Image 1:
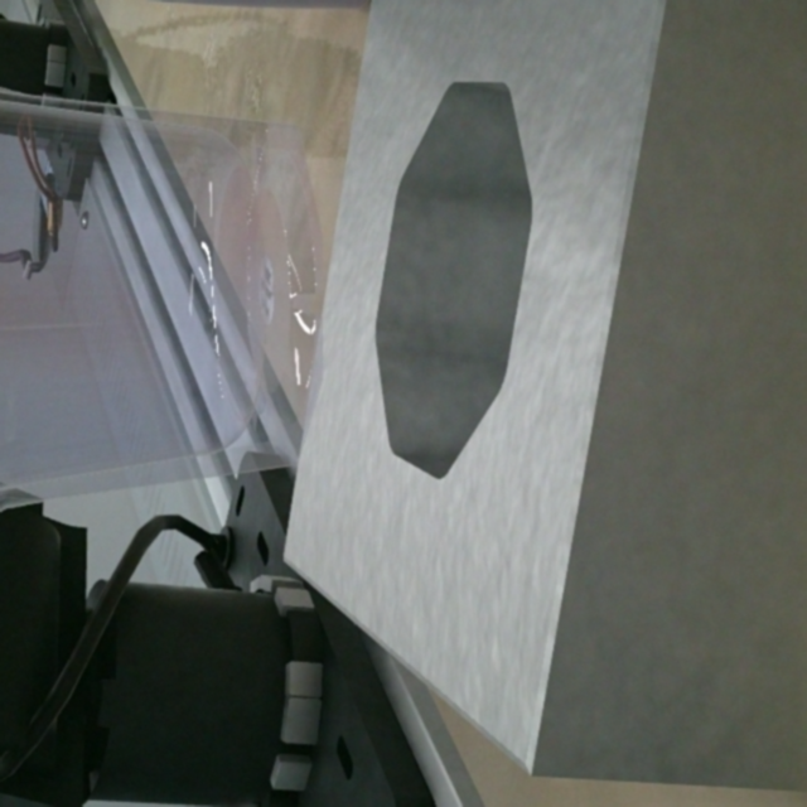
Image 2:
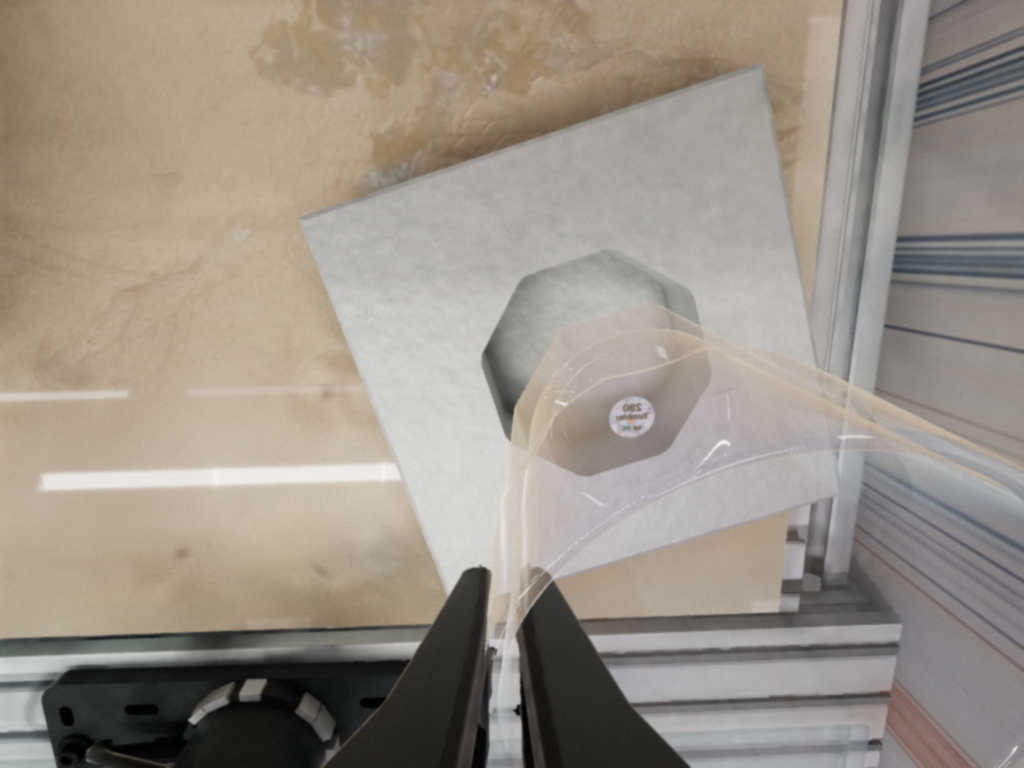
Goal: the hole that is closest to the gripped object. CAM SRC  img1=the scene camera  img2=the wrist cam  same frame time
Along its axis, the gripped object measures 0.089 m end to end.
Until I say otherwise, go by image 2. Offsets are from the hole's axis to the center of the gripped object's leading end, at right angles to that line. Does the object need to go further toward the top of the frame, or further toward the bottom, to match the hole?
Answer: Further toward the top
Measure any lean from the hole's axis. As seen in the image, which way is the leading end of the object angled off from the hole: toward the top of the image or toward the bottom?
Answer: top
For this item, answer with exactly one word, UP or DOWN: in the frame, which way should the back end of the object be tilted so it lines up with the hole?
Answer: UP
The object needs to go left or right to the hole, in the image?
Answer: Left
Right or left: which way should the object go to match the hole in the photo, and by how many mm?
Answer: Left, 3.5 mm
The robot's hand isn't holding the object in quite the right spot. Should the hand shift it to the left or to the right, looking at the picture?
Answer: It should shift it to the left.
